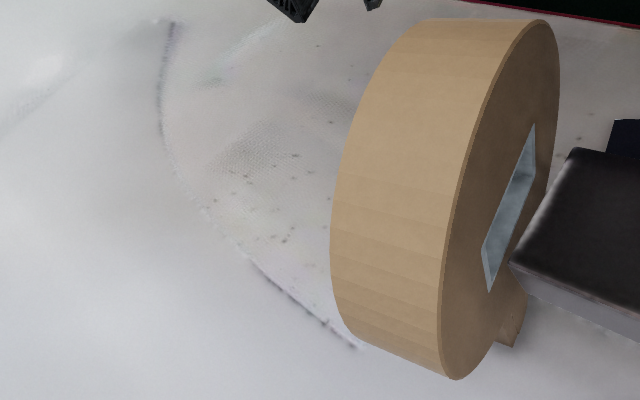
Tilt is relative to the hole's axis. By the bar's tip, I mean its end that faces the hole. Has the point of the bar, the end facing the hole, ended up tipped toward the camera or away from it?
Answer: Away from it

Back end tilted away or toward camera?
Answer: toward

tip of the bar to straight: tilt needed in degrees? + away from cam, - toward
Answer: -13°

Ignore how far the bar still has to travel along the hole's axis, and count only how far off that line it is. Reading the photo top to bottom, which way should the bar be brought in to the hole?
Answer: Toward the top

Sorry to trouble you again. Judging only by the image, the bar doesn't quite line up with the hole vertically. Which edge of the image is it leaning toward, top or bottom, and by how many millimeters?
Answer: Bottom, 1.4 mm

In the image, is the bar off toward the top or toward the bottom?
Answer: Bottom

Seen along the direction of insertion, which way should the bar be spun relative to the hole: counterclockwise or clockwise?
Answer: It should be spun clockwise.

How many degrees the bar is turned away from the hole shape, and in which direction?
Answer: 10° counterclockwise

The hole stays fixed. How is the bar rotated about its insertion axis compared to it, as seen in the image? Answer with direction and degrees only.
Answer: counterclockwise 10 degrees

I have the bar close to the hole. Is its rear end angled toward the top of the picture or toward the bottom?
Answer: Bottom

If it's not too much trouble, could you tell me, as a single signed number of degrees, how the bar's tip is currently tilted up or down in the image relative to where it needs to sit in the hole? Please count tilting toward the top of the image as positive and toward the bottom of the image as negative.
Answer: +6°

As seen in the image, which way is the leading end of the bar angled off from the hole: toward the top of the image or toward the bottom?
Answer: top
